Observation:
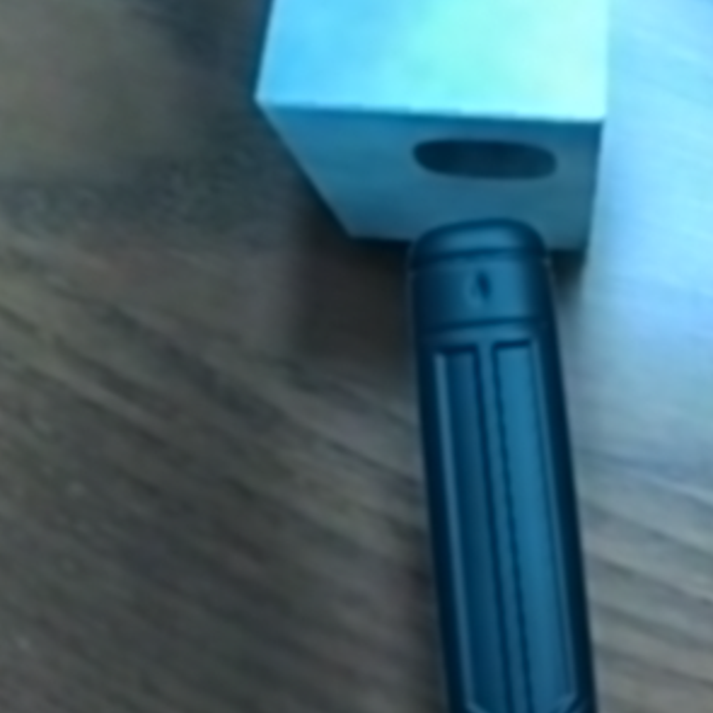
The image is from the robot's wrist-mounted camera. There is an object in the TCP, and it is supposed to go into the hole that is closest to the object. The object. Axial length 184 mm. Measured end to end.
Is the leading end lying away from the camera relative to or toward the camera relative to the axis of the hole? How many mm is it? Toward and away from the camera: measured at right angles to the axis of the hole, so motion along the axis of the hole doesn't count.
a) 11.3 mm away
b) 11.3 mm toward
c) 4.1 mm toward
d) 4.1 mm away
b

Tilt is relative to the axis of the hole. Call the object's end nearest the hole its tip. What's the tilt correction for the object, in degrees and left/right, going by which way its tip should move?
9° right

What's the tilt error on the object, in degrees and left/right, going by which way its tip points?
9° left

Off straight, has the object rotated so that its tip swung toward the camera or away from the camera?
Away from the camera

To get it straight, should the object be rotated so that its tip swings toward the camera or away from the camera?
Toward the camera

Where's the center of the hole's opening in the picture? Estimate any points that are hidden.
[484, 160]

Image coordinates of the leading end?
[475, 227]

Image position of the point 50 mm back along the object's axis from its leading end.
[519, 674]

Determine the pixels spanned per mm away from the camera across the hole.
2.6

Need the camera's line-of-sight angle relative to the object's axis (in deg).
68 degrees

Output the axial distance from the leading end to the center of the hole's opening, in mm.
12.2 mm

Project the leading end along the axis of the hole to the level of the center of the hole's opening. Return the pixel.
[483, 128]

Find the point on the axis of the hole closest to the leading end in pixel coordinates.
[477, 251]

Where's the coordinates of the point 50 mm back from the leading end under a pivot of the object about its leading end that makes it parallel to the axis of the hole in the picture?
[437, 669]
